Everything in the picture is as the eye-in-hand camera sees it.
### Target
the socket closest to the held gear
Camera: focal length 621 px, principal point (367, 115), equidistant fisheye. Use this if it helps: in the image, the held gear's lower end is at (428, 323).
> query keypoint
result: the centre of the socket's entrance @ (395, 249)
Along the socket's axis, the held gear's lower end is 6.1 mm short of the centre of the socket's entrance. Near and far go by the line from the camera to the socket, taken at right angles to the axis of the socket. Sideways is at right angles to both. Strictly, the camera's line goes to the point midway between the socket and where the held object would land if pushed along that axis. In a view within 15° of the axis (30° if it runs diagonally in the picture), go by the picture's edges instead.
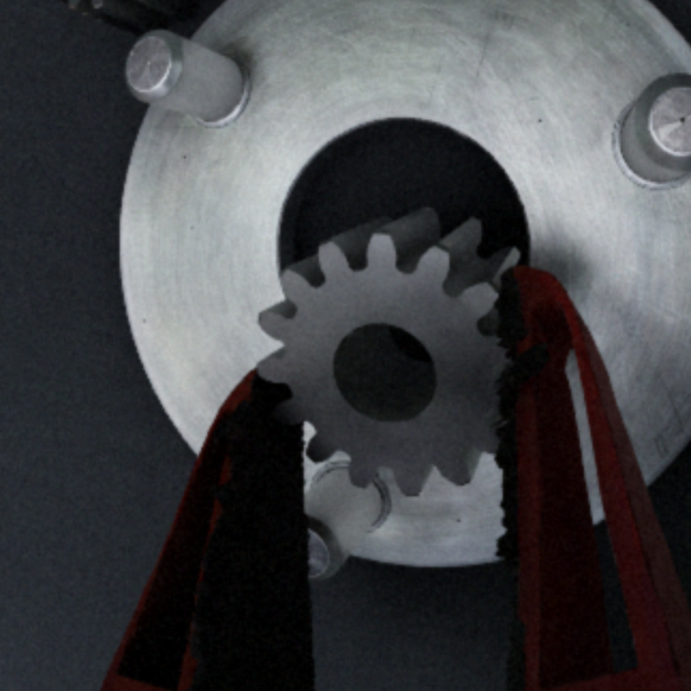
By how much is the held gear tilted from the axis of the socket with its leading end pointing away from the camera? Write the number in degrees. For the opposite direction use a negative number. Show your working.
Leading end at (428, 323)
20 mm back along its center line: (394, 361)
If it were straight, that would be at (398, 344)
The difference has a component of 10.8 px away from the camera
At about 6.31 px/mm, that's 10.8 / 6.31 = 1.7 mm
Its back end leans asin(1.7 / 20) = 5° that way, so its leading end points towards the camera
Answer: -5
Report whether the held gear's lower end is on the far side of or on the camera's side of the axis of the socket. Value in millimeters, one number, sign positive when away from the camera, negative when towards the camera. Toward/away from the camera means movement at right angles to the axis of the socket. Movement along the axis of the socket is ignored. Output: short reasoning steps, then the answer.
Leading end at (428, 323), socket at (395, 249)
Gap along the axis ≈ 6.1 mm
Pushed straight in, it lands at (436, 318)
Its miss has a component of 11.8 px towards the camera
Scale that way ≈ 5.07 px/mm
Offset = 11.8 / 5.07 = 2.3 mm
Answer: -2.3
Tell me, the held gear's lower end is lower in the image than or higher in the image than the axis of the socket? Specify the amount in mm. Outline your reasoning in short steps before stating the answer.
Leading end at (428, 323), socket at (395, 249)
Gap along the axis ≈ 6.1 mm
Pushed straight in, it lands at (436, 318)
Its miss has a component of 78.5 px down in the image
Scale that way ≈ 5.19 px/mm
Offset = 78.5 / 5.19 = 15.1 mm
Answer: 15.1 mm lower
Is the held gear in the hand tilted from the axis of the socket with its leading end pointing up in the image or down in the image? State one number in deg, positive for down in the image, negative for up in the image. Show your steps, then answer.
Leading end at (428, 323)
20 mm back along its center line: (394, 361)
If it were straight, that would be at (398, 344)
The difference has a component of 15.5 px down in the image
At about 6.51 px/mm, that's 15.5 / 6.51 = 2.4 mm
Its back end leans asin(2.4 / 20) = 7° that way, so its leading end points up in the image
Answer: -7
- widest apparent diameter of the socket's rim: 259 px
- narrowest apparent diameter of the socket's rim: 250 px
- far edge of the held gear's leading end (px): (331, 356)
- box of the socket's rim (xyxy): [278, 118, 528, 377]
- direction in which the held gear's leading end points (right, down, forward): [0.35, 0.02, 0.94]
